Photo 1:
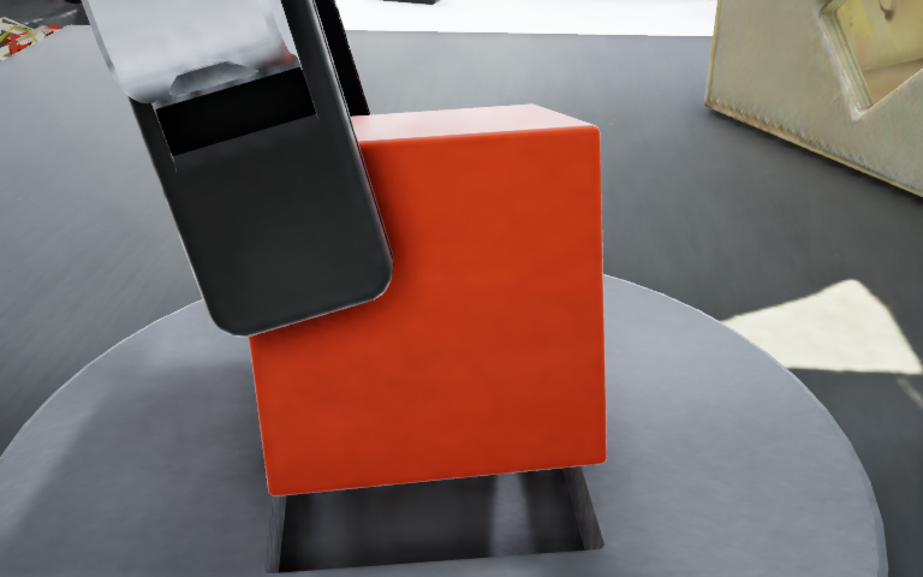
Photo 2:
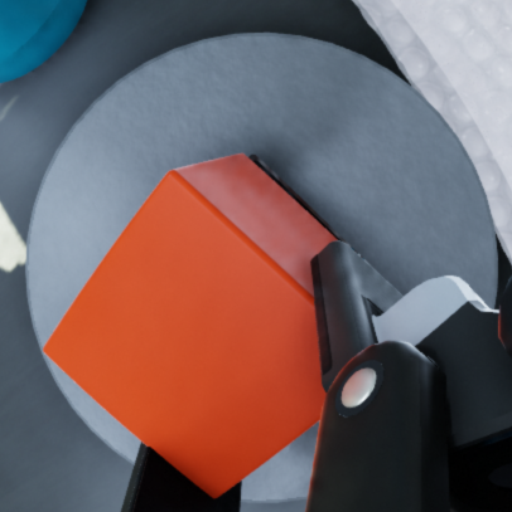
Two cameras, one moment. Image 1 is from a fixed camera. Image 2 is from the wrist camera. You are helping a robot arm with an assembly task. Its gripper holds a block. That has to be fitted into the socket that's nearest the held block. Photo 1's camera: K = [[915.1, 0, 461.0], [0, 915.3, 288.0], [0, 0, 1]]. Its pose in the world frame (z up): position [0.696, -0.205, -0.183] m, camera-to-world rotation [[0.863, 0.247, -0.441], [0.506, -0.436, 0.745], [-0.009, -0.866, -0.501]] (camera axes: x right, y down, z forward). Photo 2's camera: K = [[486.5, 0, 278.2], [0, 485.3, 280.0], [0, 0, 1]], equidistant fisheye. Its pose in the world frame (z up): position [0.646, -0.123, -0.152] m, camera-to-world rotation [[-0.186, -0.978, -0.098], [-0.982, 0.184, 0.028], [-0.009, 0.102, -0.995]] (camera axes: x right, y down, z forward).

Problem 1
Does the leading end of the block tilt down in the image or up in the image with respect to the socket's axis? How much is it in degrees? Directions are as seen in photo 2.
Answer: 12° up
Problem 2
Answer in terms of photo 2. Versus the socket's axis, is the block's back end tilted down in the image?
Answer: Yes
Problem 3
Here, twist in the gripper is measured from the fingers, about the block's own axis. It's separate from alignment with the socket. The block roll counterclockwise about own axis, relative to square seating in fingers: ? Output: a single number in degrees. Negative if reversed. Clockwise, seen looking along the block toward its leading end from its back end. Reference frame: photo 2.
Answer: 1
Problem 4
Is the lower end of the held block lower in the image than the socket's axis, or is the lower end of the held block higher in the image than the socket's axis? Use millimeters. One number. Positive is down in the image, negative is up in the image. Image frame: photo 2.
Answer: -0.2
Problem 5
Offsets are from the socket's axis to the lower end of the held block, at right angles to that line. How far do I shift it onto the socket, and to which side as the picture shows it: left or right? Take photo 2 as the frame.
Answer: 0.7 mm to the right
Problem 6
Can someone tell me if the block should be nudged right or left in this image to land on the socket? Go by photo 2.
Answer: It should be nudged right.
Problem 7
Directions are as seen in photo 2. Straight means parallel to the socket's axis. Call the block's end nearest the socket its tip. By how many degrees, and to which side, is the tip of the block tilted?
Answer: 9° to the right
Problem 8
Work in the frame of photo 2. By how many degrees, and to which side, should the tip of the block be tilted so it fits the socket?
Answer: 9° to the left
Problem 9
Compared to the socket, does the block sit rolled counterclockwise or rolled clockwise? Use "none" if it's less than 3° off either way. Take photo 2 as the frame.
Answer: none
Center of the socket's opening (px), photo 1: (426, 449)
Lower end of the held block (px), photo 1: (430, 416)
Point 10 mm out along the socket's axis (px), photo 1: (425, 397)
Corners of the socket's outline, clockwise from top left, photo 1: (288, 372), (548, 357), (605, 548), (262, 574)
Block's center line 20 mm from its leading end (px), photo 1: (420, 288)
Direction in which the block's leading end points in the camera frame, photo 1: [0.06, 0.96, 0.26]
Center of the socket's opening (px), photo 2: (255, 278)
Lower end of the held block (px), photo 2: (251, 279)
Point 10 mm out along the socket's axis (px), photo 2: (253, 282)
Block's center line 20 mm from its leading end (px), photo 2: (229, 309)
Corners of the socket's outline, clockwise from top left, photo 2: (253, 152), (380, 275), (259, 397), (134, 280)
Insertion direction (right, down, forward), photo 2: [0.01, -0.10, 0.99]
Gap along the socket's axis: 6.1 mm
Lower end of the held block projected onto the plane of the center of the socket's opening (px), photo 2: (252, 277)
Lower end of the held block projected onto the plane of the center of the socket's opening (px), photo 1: (431, 447)
